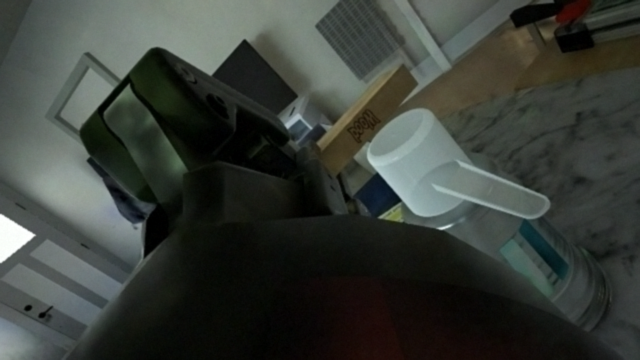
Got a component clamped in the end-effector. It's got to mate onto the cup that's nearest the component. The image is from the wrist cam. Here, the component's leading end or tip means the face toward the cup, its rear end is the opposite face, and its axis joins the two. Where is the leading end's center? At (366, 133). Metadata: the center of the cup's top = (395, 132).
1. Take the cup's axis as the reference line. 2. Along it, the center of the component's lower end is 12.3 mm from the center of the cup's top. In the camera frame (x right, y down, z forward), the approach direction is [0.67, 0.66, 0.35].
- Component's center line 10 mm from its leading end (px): (354, 120)
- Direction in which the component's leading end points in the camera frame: [0.68, 0.68, 0.28]
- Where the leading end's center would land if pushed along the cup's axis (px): (379, 148)
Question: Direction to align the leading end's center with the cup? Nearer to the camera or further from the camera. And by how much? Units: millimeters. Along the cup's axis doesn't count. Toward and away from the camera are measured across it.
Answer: 2.3 mm further
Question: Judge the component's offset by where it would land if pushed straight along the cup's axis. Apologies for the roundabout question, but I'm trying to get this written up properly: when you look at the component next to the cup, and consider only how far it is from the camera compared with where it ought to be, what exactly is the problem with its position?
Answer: It's too close to the camera
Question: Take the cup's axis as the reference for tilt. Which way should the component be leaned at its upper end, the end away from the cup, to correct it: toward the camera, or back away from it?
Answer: Toward the camera
